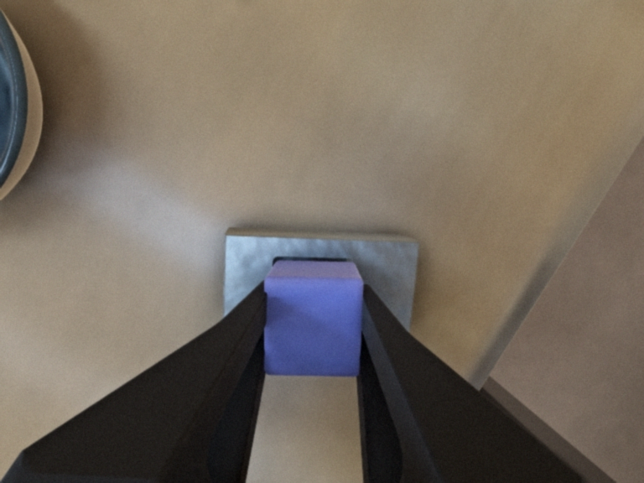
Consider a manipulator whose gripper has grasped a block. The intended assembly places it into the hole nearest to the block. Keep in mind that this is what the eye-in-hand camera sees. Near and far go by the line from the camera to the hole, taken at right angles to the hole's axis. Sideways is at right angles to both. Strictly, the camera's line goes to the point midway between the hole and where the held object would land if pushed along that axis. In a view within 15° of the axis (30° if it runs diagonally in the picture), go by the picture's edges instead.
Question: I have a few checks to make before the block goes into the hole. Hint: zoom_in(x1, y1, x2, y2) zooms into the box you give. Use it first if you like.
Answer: zoom_in(210, 200, 390, 380)
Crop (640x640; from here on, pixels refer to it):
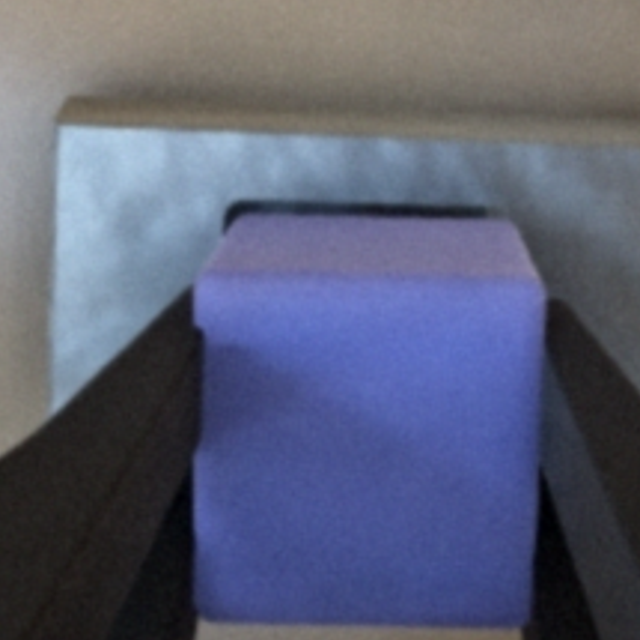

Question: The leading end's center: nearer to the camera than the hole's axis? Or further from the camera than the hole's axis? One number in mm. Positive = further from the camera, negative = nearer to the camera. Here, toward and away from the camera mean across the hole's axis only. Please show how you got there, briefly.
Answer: Leading end at (372, 360), hole at (363, 352)
Gap along the axis ≈ 3.2 mm
Pushed straight in, it lands at (367, 350)
Its miss has a component of 0.6 px nearer to the camera
Scale that way ≈ 9.11 px/mm
Offset = 0.6 / 9.11 = 0.1 mm
Final answer: -0.1

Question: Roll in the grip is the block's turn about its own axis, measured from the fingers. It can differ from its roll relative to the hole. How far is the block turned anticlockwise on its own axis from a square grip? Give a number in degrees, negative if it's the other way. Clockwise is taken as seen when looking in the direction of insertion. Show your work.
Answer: Across its leading end, its midline runs from (232, 357) to (511, 363)
Square in the fingers, that would run from (232, 352) to (511, 368)
So it's rolled about 2° anticlockwise
Final answer: 2

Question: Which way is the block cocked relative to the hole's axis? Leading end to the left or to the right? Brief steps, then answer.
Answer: Leading end at (372, 360)
20 mm back along its center line: (367, 431)
If it were straight, that would be at (407, 436)
The difference has a component of 33.9 px to the left
At about 11.68 px/mm, that's 33.9 / 11.68 = 2.9 mm
Its back end leans asin(2.9 / 20) = 8° that way, so its leading end points to the right
Final answer: Right

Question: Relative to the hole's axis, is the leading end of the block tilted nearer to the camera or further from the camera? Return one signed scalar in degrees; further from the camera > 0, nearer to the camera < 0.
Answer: 5

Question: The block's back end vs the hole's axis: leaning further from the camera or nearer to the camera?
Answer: Nearer

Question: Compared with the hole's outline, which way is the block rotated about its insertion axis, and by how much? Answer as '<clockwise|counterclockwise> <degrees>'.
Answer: counterclockwise 2

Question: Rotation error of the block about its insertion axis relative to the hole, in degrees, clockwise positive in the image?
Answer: -2

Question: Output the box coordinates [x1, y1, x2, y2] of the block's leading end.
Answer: [231, 210, 517, 504]

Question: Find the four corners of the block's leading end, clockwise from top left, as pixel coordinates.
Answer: (233, 210), (517, 217), (506, 504), (231, 498)

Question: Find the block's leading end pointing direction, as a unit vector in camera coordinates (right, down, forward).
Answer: [0.00, -0.14, 0.99]

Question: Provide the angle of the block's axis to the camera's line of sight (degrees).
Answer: 18

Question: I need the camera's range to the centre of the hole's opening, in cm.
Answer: 13.3 cm
